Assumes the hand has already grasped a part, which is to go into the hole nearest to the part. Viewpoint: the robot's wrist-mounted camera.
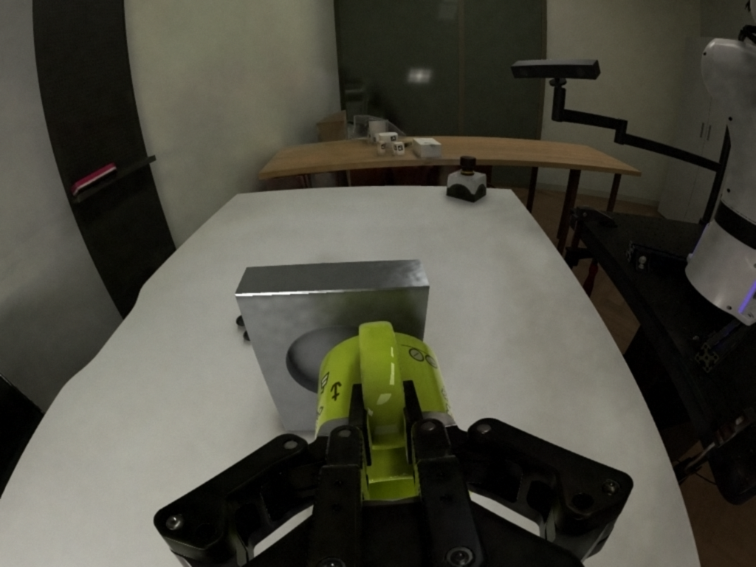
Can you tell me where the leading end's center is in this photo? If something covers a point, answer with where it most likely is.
(379, 374)
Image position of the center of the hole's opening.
(341, 365)
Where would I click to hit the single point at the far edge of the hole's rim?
(344, 397)
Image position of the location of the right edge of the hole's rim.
(396, 363)
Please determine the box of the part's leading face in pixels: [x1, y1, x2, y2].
[319, 331, 437, 408]
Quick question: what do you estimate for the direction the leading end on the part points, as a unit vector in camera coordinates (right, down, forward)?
[-0.08, -0.56, 0.83]
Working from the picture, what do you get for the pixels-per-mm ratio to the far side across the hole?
0.8
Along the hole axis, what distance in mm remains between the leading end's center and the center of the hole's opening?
18.8 mm
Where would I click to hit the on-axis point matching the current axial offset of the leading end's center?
(341, 385)
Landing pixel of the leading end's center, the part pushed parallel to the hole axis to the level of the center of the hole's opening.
(377, 355)
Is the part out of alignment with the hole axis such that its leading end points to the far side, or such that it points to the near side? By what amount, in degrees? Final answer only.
Far side, 1.4°
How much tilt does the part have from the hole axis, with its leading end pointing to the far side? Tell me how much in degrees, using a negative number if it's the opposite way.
+1.4
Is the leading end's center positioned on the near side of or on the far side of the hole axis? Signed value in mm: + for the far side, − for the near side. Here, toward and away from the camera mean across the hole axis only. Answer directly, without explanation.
-11.0
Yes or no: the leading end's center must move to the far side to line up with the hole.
Yes
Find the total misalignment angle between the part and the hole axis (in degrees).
1.5°
